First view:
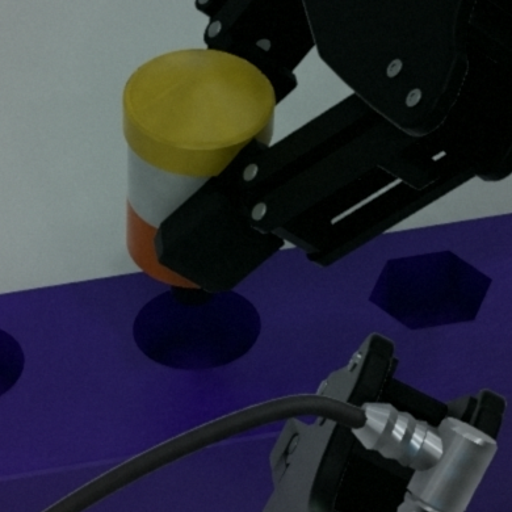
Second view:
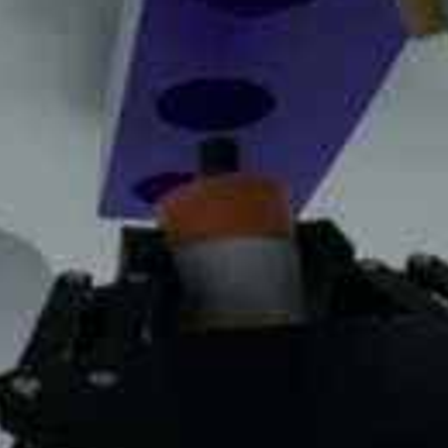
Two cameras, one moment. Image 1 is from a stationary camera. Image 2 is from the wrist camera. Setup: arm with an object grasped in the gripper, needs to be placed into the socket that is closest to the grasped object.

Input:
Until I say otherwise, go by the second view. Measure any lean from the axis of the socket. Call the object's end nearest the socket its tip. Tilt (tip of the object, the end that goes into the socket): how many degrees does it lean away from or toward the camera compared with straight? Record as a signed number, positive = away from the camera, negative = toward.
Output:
3°
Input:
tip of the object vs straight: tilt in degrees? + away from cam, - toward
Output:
+3°
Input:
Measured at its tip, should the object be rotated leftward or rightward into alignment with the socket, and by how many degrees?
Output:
Rightward, 5°
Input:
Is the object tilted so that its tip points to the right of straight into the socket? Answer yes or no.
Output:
no
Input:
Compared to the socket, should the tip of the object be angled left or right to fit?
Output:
Right.
